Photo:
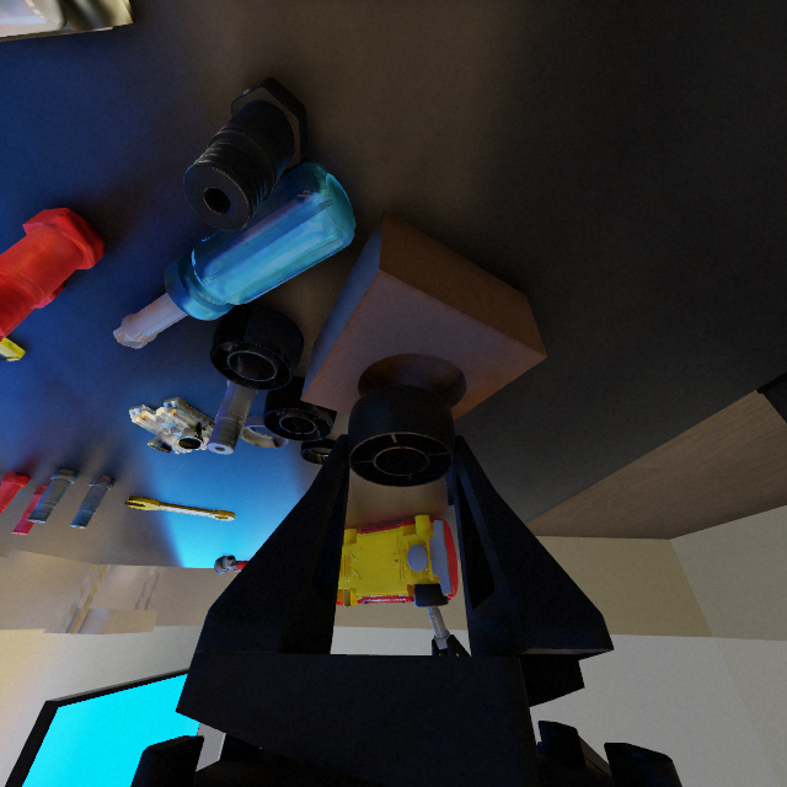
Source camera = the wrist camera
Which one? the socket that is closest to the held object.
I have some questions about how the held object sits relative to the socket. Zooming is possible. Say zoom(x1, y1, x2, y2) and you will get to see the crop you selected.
zoom(320, 300, 520, 500)
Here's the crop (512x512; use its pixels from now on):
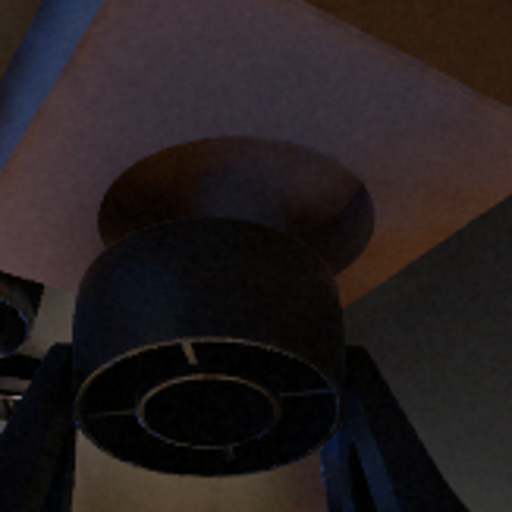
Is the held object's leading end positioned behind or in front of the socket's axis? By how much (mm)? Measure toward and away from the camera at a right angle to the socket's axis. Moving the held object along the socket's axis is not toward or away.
Behind, 9.1 mm
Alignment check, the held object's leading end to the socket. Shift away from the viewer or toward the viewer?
Toward
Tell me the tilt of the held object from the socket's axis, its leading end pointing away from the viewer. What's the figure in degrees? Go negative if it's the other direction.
7
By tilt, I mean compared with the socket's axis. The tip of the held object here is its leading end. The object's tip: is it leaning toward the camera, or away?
away
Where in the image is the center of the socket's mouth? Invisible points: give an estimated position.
(235, 230)
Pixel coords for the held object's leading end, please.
(207, 304)
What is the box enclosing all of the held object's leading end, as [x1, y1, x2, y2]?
[77, 213, 338, 375]
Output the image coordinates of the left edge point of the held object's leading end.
(78, 305)
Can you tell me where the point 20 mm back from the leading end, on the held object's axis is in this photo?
(208, 400)
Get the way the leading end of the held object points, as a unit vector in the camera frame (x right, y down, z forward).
[0.01, -0.74, 0.68]
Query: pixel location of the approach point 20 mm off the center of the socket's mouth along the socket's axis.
(236, 328)
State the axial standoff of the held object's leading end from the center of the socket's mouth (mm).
9.9 mm
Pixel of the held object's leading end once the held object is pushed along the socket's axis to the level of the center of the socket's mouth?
(208, 258)
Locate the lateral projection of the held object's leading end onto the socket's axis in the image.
(236, 276)
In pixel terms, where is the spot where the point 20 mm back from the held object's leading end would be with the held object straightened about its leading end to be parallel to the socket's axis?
(206, 407)
